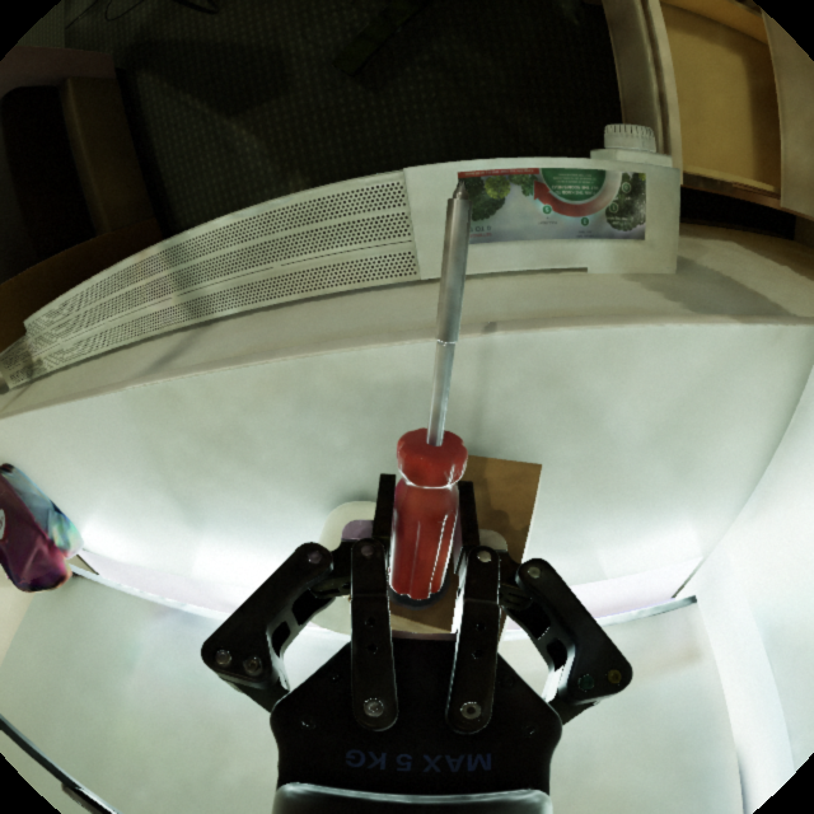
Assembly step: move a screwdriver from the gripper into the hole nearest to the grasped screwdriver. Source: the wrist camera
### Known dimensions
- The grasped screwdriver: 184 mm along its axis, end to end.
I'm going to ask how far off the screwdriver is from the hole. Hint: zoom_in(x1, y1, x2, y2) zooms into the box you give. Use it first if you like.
zoom_in(260, 400, 520, 660)
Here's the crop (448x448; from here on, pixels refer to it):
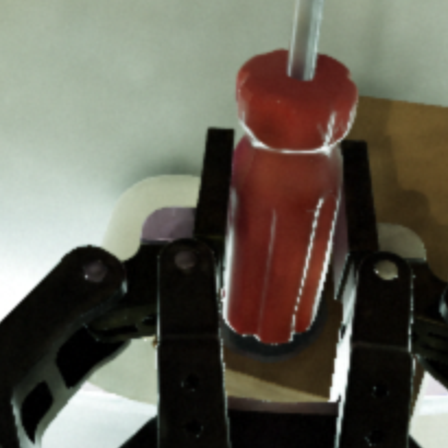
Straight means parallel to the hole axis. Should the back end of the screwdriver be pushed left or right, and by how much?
Left, 16°
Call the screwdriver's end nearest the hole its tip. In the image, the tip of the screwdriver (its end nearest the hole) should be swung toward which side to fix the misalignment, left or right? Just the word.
right
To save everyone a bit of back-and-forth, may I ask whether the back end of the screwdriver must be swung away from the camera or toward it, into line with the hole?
Toward
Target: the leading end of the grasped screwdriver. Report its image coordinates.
x=268, y=311
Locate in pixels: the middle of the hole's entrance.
x=271, y=311
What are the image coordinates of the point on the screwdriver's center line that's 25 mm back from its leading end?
x=275, y=259
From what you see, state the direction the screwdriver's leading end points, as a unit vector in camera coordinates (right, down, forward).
[-0.07, 0.90, 0.43]
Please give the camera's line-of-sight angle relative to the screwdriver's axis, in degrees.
38
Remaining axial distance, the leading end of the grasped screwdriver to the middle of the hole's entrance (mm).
4 mm
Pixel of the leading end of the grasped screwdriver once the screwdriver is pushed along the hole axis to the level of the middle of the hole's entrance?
x=270, y=316
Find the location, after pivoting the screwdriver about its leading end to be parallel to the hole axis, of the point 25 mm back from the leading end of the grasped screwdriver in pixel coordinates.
x=254, y=270
